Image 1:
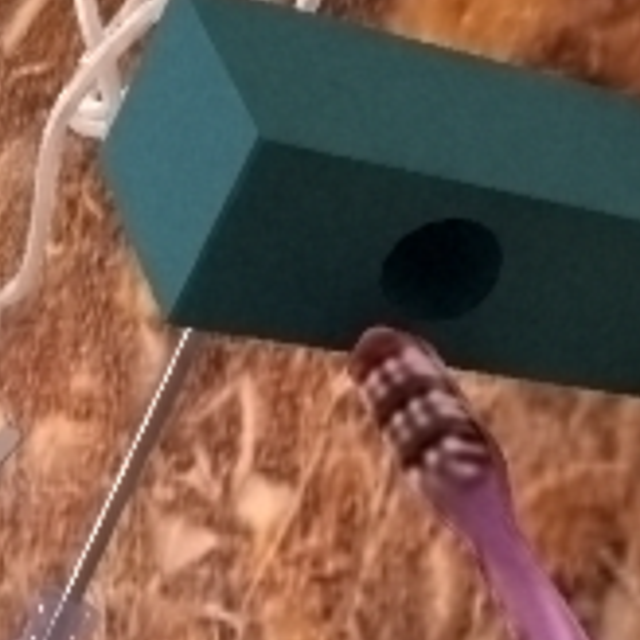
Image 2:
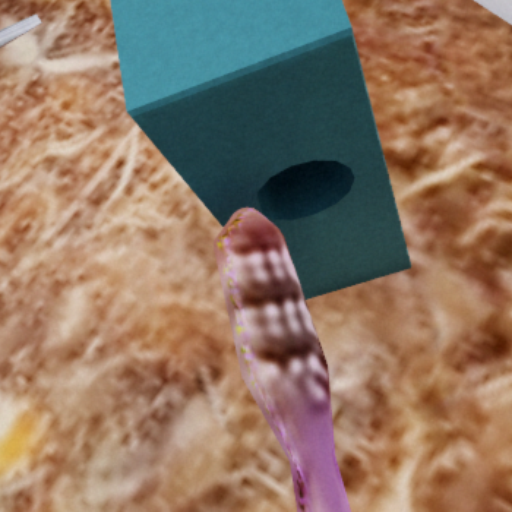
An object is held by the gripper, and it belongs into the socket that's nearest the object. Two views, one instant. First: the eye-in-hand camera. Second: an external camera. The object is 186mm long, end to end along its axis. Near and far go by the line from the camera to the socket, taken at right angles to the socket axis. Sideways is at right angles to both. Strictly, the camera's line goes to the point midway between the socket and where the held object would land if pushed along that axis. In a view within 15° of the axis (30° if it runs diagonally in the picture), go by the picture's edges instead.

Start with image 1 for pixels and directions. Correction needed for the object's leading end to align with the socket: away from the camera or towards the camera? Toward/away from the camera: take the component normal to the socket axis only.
towards
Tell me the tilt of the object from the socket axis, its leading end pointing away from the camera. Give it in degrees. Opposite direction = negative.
0.2
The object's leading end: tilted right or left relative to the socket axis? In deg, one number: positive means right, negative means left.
-0.8
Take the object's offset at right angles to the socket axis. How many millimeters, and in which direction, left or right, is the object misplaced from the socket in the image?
12.0 mm, left
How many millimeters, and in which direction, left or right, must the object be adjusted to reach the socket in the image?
12.0 mm, right
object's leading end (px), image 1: [381, 343]
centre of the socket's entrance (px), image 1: [441, 272]
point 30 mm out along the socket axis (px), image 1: [526, 417]
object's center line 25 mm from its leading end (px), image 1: [450, 467]
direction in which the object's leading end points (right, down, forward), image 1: [-0.33, -0.61, 0.72]
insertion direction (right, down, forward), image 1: [-0.32, -0.62, 0.71]
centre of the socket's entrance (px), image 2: [303, 192]
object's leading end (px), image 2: [243, 218]
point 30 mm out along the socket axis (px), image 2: [349, 356]
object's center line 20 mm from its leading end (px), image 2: [270, 331]
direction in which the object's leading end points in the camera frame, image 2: [-0.20, -0.86, 0.46]
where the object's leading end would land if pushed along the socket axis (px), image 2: [237, 194]
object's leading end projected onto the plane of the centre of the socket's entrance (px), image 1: [369, 321]
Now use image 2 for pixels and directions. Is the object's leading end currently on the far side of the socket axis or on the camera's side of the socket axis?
camera's side
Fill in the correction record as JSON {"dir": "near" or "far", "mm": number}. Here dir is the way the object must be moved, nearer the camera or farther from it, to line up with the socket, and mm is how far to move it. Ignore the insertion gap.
{"dir": "far", "mm": 5.1}
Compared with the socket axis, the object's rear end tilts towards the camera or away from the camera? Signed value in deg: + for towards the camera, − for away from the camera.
-0.3
